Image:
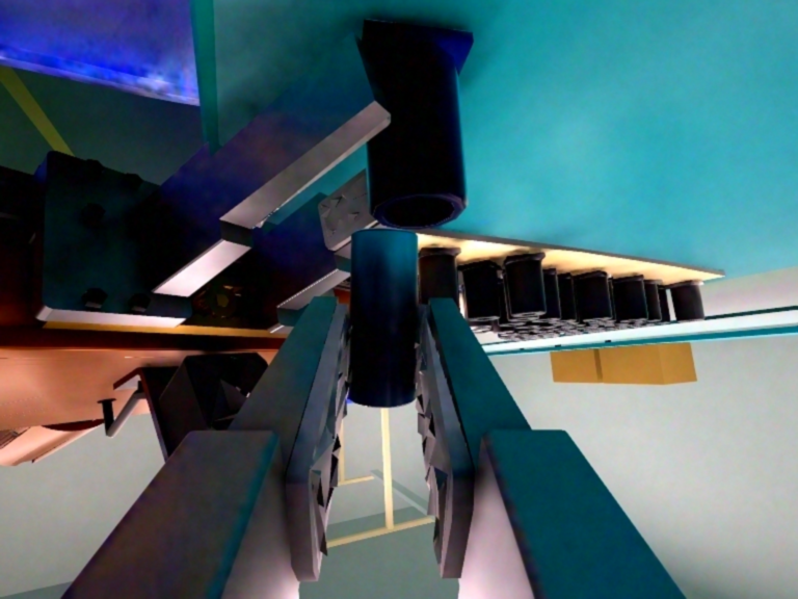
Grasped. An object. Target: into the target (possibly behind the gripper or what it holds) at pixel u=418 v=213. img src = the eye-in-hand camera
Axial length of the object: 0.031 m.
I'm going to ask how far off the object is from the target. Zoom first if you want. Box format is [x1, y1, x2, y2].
[200, 90, 510, 400]
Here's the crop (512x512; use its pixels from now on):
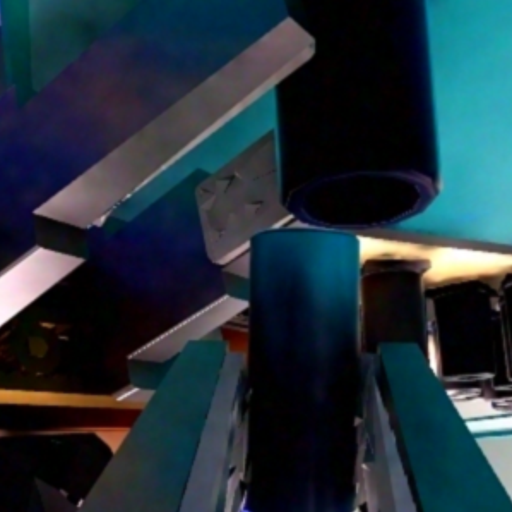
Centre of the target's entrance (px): [361, 202]
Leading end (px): [305, 236]
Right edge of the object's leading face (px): [360, 237]
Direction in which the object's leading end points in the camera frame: [0.01, -1.00, 0.00]
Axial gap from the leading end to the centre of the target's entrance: 0.004 m
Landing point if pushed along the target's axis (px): [303, 199]
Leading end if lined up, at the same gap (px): [363, 239]

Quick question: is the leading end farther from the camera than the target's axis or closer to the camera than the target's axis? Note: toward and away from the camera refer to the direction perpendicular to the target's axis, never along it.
Closer

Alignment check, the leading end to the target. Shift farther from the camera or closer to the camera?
Farther

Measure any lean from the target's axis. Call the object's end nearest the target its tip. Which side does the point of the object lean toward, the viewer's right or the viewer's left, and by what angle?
The viewer's right, 4°

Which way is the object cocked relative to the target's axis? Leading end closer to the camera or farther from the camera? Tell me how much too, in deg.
Closer, 10°
